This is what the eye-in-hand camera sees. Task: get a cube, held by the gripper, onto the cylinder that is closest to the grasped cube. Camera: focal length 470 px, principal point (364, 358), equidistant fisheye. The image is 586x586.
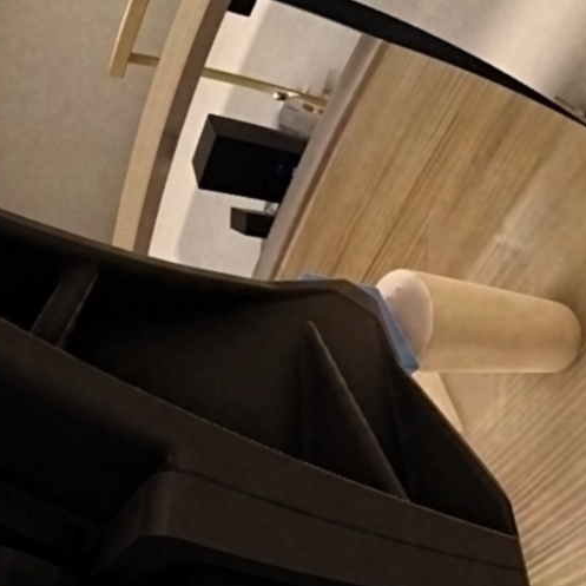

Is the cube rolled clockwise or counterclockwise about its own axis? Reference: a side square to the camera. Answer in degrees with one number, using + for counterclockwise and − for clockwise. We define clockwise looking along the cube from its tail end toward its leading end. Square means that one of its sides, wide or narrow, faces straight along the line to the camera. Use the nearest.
+34
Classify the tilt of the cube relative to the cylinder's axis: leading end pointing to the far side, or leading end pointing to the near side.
Far side
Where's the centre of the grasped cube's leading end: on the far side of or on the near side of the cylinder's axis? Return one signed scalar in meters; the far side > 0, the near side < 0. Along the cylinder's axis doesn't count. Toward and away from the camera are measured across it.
+0.0044
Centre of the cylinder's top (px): (394, 319)
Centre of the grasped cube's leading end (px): (362, 354)
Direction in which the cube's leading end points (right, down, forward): [0.61, 0.01, 0.79]
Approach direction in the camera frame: [0.80, 0.02, 0.60]
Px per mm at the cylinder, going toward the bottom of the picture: 3.5
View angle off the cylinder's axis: 50°
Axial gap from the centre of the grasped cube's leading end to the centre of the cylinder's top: 0.0076 m
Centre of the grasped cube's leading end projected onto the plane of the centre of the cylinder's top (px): (382, 355)
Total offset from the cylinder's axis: 0.0114 m
